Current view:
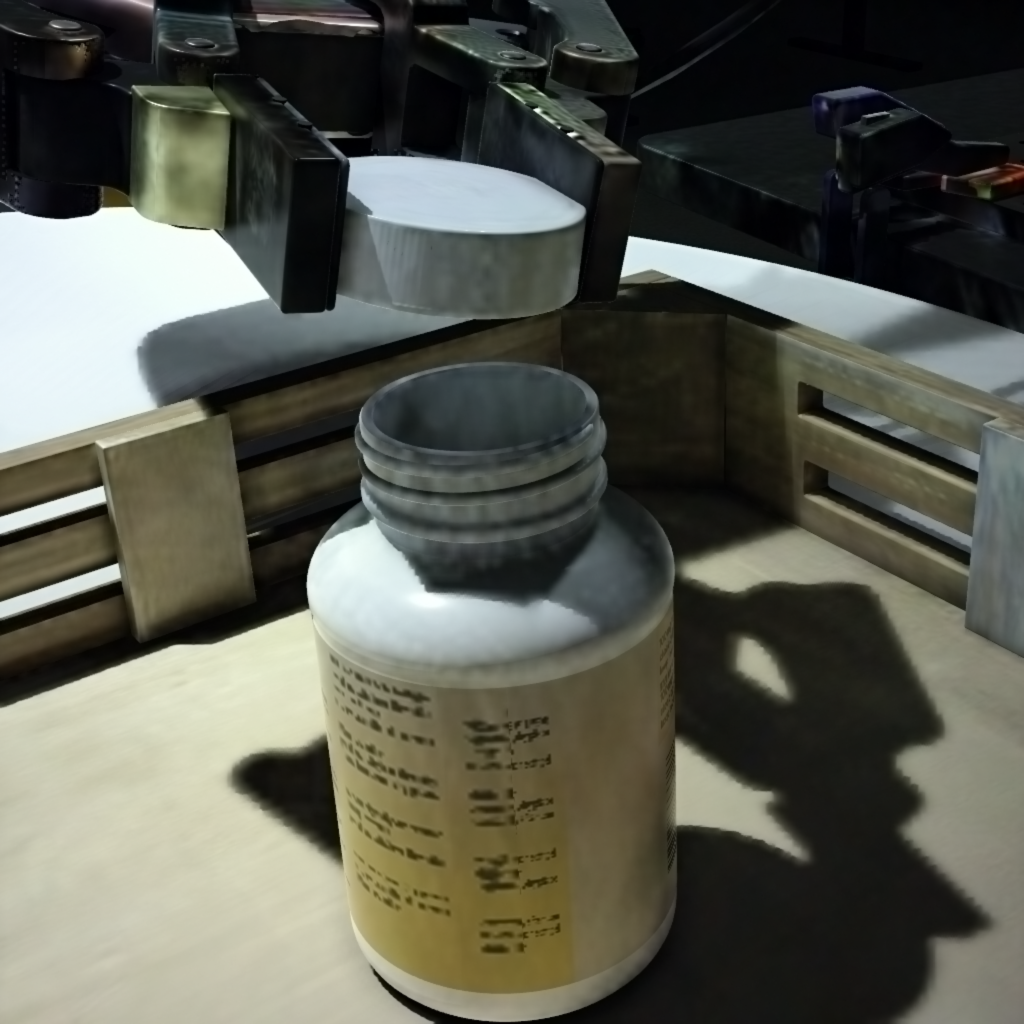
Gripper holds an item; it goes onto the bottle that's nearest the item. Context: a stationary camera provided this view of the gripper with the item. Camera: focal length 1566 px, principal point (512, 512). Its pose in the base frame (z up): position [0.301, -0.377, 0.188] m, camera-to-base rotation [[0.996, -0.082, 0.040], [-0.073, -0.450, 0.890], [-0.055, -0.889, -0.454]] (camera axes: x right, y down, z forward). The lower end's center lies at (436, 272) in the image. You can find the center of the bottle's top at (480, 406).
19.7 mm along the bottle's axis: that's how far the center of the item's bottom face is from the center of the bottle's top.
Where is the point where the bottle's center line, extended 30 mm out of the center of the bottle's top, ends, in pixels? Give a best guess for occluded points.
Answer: (466, 204)
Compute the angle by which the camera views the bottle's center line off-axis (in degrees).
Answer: 67
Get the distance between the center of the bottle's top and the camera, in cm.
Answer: 22.8 cm
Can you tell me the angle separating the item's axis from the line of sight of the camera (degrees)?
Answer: 73
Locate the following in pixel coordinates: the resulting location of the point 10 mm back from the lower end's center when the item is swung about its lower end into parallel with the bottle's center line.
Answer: (431, 203)
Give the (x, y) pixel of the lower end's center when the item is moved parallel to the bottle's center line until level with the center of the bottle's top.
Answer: (447, 401)
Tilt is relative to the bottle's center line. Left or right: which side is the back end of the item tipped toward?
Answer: Right
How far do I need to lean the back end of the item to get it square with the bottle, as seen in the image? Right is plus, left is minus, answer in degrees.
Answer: -10°
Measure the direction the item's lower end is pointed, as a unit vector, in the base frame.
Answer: [-0.18, -0.02, -0.98]
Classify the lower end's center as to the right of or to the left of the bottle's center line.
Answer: Left
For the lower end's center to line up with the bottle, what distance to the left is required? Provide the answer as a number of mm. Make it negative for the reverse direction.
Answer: -4.8
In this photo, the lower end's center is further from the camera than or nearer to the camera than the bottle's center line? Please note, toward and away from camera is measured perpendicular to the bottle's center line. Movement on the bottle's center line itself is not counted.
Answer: Further
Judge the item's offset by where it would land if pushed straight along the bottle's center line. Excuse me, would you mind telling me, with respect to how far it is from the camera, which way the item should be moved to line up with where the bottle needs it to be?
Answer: Nearer the camera
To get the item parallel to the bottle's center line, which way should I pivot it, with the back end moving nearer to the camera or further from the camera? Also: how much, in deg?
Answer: 1 deg nearer
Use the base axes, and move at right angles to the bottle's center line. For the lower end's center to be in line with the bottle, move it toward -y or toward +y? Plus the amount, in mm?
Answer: 2.7 mm -y
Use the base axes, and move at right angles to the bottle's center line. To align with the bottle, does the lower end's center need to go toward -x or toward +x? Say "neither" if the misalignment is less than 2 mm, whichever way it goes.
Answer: +x
